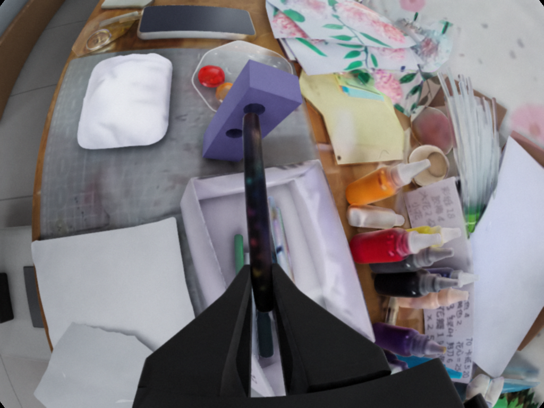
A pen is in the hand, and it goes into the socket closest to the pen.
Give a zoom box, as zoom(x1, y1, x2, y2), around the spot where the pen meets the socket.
zoom(190, 70, 320, 200)
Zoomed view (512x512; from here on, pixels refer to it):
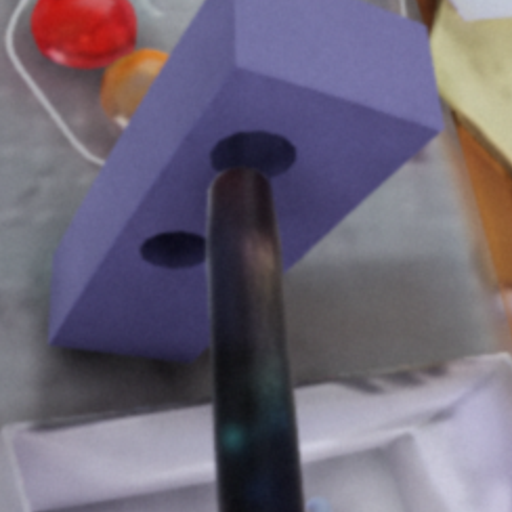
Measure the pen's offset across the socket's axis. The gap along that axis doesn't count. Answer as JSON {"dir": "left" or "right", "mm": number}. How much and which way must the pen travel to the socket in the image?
{"dir": "right", "mm": 2}
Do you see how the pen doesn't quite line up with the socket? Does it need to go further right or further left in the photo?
It needs to go further right.
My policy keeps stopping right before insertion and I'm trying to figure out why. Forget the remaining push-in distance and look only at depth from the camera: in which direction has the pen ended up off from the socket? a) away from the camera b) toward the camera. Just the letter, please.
b
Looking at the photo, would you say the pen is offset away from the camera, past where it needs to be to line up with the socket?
No
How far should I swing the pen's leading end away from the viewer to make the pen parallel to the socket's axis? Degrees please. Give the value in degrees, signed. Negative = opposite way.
0
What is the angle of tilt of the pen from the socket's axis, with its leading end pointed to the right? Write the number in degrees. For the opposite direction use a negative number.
-1
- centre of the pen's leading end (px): [239, 176]
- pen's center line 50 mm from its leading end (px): [259, 488]
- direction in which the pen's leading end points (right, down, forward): [-0.09, -0.97, 0.22]
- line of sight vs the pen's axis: 55°
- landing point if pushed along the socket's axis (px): [238, 141]
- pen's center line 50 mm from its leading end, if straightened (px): [252, 489]
